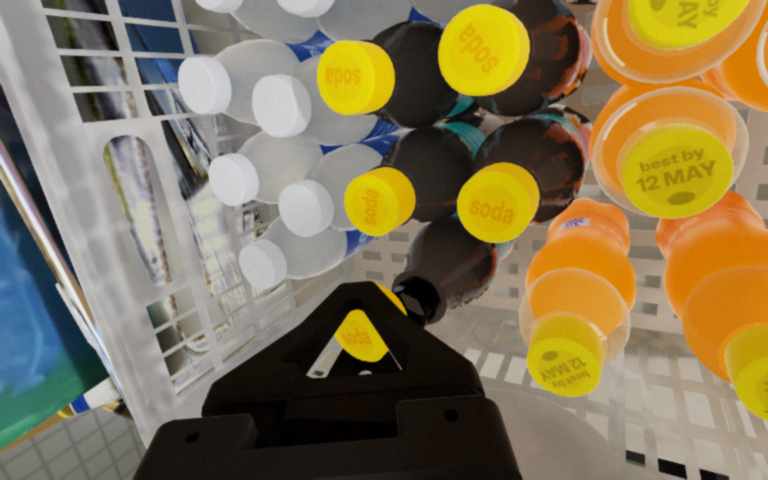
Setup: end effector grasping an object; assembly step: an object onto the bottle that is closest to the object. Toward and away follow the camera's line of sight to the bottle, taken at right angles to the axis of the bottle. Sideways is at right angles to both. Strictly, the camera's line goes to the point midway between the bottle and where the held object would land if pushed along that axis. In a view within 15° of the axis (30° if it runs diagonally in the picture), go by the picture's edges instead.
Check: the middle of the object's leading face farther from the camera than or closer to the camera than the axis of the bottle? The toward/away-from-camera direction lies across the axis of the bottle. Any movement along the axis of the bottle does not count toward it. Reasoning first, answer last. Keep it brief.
Leading end at (380, 309), bottle at (405, 312)
Gap along the axis ≈ 14.1 mm
Pushed straight on, it lands at (395, 295)
Its miss has a component of 5.3 px closer to the camera
Scale that way ≈ 1.66 px/mm
Offset = 5.3 / 1.66 = 3.2 mm
Answer: Closer
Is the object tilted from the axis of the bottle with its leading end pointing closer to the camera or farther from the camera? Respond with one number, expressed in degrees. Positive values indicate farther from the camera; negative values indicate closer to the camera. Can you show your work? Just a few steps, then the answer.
If it were straight, the object would be seen about 42° from end-on
It's seen about 52° from end-on
Its tail end leans 52 - 42 = 10° farther from the camera, so its leading end points closer to the camera
Answer: -10
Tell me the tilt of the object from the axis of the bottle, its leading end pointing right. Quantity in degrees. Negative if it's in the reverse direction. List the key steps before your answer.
Leading end at (380, 309)
10 mm back along its center line: (367, 323)
If it were straight, that would be at (369, 321)
The difference has a component of 0.0 px right
At about 2.41 px/mm, that's 0.0 / 2.41 = 0.0 mm
Its tail end leans asin(0.0 / 10) = 0° that way
Answer: 0
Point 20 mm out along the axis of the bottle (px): (385, 335)
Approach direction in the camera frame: [0.47, -0.34, 0.81]
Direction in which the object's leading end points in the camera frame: [0.55, -0.44, 0.71]
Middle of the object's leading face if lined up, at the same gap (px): (391, 328)
